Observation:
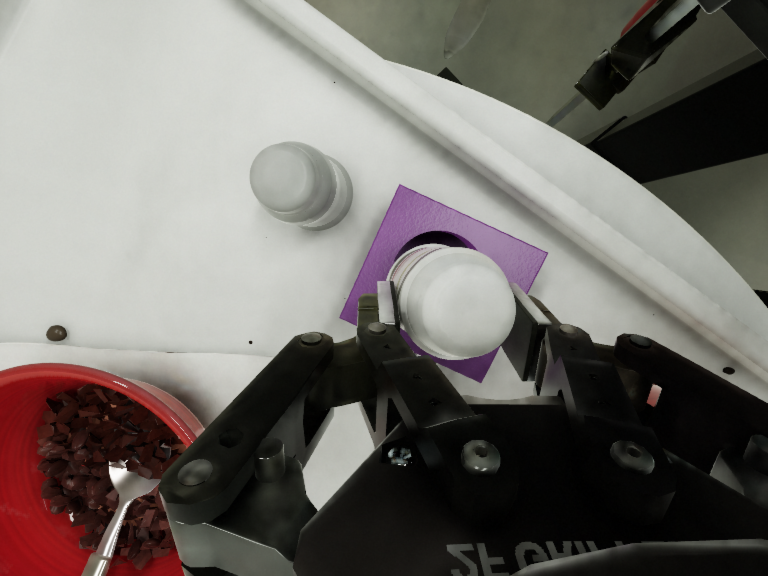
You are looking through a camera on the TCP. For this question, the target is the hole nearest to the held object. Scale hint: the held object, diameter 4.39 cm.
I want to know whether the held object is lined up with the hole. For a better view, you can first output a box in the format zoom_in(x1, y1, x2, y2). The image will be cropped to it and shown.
zoom_in(300, 210, 530, 440)
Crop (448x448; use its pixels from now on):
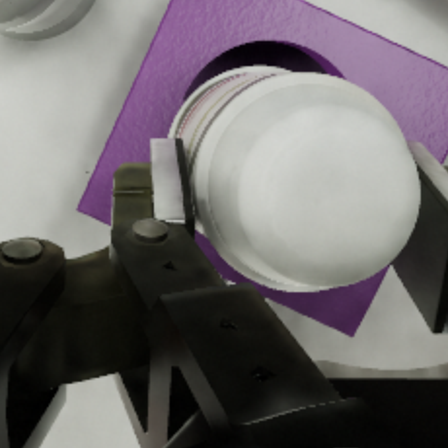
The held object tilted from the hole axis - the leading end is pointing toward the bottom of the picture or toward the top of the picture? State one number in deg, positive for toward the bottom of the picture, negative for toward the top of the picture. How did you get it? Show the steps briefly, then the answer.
Leading end at (257,159)
50 mm back along its center line: (304,183)
If it were straight, that would be at (273,197)
The difference has a component of 13.7 px toward the top of the picture
At about 5.56 px/mm, that's 13.7 / 5.56 = 2.5 mm
Its back end leans asin(2.5 / 50) = 3° that way, so its leading end points toward the bottom of the picture
So: +3
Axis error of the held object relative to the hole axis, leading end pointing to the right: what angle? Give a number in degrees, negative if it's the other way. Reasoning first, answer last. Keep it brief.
Leading end at (257,159)
50 mm back along its center line: (304,183)
If it were straight, that would be at (273,197)
The difference has a component of 30.3 px to the right
At about 5.67 px/mm, that's 30.3 / 5.67 = 5.3 mm
Its back end leans asin(5.3 / 50) = 6° that way, so its leading end points to the left
So: -6
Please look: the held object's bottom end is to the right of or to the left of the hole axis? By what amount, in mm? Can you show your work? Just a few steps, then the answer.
Leading end at (257,159), hole at (268,133)
Gap along the axis ≈ 6.6 mm
Pushed straight in, it lands at (255,155)
Its miss has a component of 12.9 px to the left
Scale that way ≈ 4.11 px/mm
Offset = 12.9 / 4.11 = 3.1 mm
So: 3.1 mm left
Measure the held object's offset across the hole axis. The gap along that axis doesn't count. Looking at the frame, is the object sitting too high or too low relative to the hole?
Too low
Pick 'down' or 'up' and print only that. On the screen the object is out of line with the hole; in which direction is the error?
down
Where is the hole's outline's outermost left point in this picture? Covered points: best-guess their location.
(176,132)
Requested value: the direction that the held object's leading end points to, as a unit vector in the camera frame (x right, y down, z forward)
[-0.05, -0.08, 1.00]
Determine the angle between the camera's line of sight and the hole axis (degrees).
7
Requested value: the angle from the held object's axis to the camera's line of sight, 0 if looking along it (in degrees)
11
